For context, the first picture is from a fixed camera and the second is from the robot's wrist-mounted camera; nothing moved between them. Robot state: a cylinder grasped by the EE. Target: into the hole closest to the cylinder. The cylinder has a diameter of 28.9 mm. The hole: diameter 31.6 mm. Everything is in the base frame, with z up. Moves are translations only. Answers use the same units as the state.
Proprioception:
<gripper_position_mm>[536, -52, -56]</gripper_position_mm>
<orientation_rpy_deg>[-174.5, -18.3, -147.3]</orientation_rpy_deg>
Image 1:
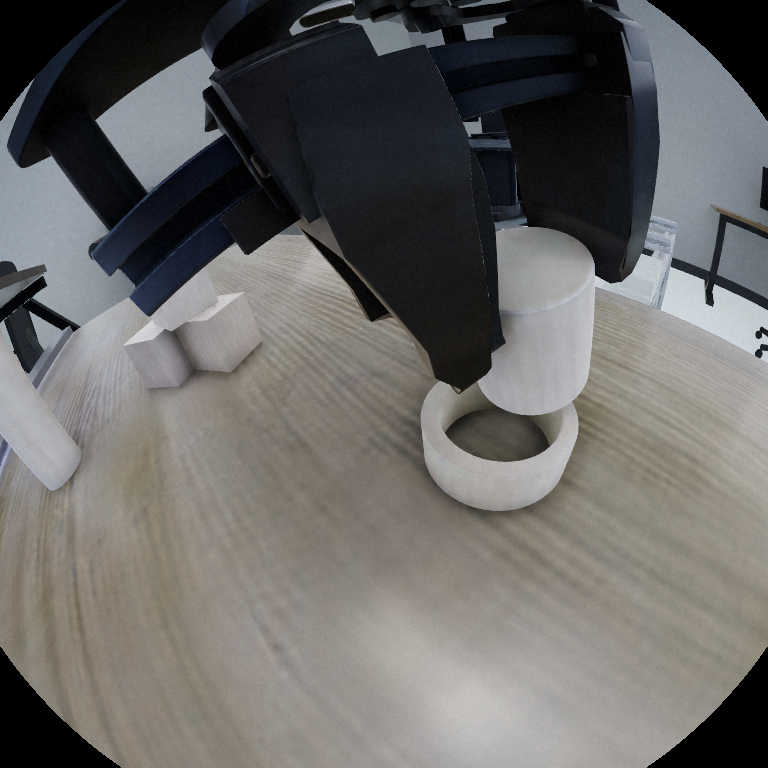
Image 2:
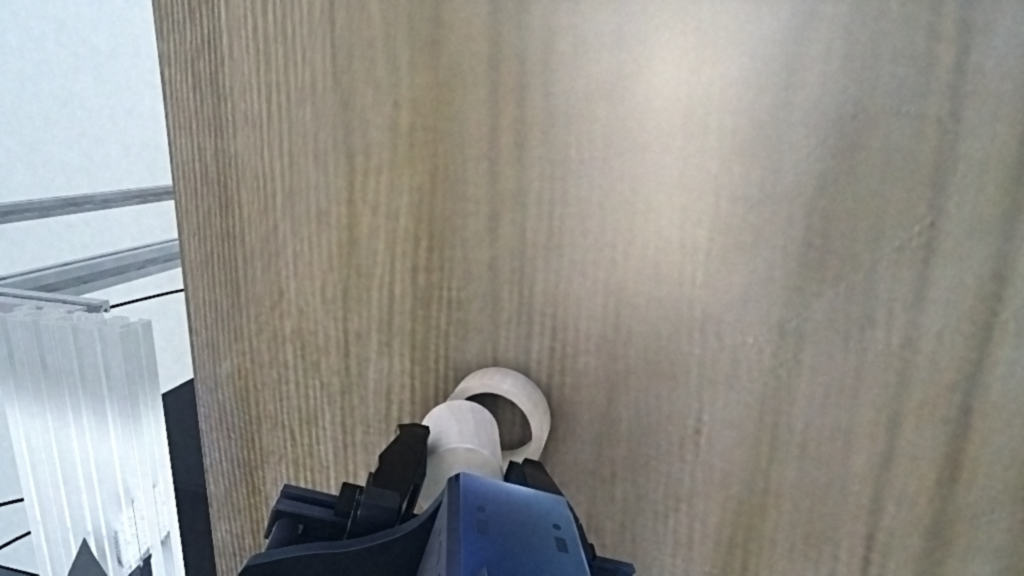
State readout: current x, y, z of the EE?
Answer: [536, -52, -56]
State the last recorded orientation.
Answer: [-174.5, -18.3, -147.3]
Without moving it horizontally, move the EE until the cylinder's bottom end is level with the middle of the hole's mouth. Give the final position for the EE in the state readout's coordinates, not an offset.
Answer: [536, -52, -66]
